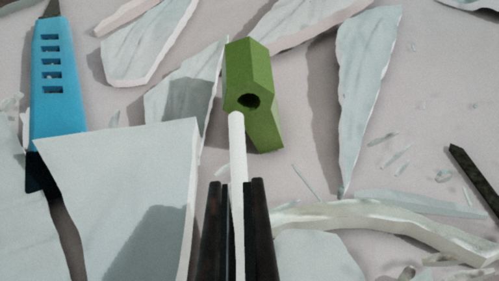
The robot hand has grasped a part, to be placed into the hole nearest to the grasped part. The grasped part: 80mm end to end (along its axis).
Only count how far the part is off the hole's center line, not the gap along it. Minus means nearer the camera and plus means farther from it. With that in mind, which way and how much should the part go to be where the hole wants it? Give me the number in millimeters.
-1 mm
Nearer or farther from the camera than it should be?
farther
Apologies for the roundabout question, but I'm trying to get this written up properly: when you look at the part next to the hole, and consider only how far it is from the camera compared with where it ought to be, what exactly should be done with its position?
Move it closer to the camera
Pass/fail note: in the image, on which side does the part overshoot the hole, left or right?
Left
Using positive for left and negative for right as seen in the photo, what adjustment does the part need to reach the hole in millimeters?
-6 mm
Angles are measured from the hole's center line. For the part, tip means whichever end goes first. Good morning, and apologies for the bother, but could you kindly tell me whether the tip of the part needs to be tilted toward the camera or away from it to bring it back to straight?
Away
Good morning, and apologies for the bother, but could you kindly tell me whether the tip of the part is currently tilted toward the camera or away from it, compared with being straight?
Toward
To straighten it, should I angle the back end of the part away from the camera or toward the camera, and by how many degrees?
Toward the camera, 13 degrees
